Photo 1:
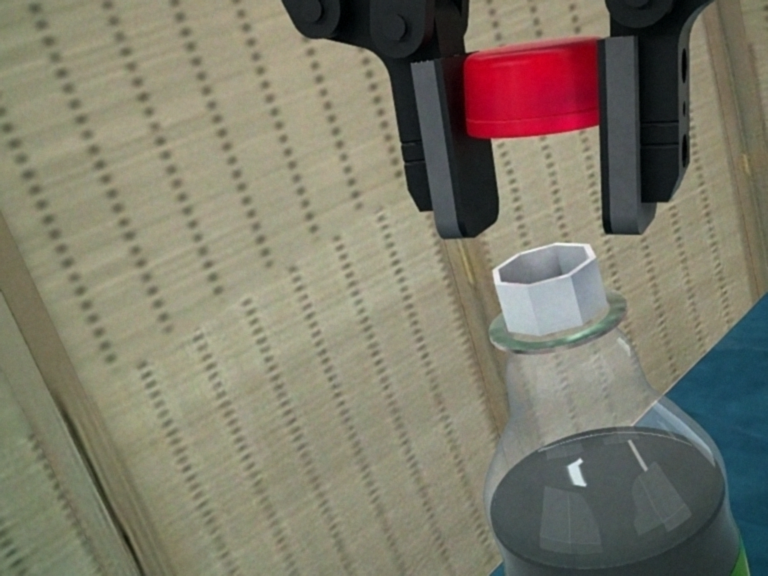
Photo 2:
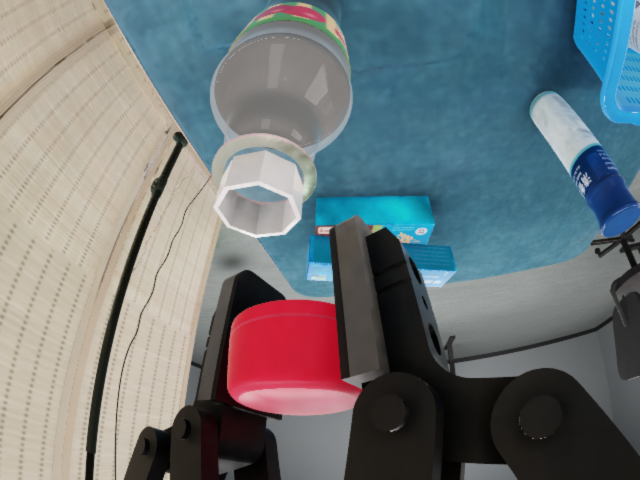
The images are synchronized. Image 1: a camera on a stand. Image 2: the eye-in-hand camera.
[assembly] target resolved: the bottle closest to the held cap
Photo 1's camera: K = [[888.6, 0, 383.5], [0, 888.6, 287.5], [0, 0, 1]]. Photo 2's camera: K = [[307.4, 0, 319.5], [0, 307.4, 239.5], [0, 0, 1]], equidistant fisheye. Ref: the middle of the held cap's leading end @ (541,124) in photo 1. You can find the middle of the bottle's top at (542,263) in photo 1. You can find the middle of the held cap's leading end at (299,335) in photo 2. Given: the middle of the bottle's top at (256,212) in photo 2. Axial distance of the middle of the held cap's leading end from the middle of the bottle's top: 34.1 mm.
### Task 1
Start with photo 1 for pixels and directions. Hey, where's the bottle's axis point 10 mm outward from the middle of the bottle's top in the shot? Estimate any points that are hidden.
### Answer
(532,224)
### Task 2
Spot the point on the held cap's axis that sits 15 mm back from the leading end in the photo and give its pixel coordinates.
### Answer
(535,50)
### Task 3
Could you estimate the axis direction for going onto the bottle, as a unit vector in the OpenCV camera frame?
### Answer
[0.30, 0.90, 0.33]
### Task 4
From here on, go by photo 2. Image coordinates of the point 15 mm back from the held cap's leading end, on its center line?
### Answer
(298,399)
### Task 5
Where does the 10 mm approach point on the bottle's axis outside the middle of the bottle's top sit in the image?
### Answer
(251,242)
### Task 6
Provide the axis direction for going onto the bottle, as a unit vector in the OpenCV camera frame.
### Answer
[0.02, -0.83, 0.56]
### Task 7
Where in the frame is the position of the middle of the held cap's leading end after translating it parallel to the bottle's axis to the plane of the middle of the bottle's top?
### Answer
(305,215)
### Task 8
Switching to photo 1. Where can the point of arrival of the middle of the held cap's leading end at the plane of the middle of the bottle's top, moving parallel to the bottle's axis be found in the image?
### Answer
(579,274)
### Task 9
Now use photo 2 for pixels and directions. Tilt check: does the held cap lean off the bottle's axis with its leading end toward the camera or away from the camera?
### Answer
Away
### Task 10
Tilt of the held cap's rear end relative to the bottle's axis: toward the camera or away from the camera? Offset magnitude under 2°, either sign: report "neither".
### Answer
Toward
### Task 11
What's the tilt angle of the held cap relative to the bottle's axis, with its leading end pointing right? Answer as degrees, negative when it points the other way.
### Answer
0
